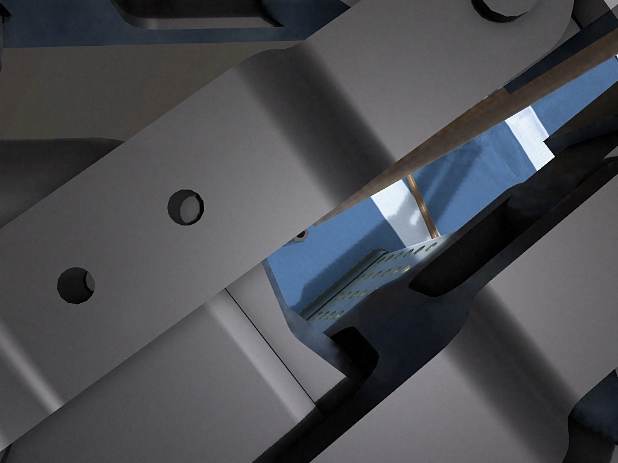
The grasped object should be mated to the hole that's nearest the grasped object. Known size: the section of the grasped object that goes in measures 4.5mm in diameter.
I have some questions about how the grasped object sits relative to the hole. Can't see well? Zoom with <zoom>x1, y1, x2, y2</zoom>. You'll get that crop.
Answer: <zoom>250, 170, 350, 270</zoom>
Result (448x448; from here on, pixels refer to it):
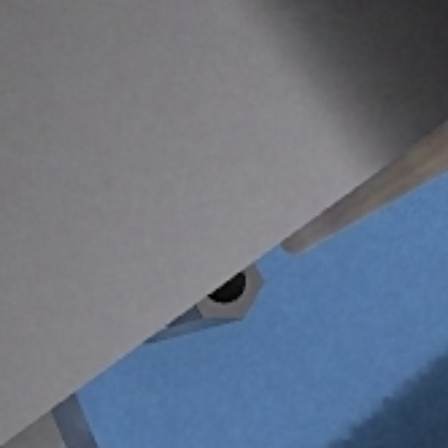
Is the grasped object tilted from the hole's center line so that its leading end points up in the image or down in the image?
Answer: Down
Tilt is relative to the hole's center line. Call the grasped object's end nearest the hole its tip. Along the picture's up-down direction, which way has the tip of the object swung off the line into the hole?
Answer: Downward
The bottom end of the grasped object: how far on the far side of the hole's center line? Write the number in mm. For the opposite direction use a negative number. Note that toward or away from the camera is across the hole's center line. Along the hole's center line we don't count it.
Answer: -0.4
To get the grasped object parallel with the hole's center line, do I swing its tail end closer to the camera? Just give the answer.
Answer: No
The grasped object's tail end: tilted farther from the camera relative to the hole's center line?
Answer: No
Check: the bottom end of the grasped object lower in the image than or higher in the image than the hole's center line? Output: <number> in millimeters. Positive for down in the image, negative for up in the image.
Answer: -1.9
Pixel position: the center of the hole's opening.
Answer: [223, 280]
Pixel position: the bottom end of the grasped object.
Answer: [289, 242]
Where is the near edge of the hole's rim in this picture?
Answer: [202, 287]
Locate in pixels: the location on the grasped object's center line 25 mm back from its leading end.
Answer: [341, 208]
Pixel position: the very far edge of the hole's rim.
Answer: [244, 273]
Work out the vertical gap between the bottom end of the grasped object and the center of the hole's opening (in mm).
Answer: 34.3
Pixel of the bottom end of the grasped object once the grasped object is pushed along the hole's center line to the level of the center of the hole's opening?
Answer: [216, 268]
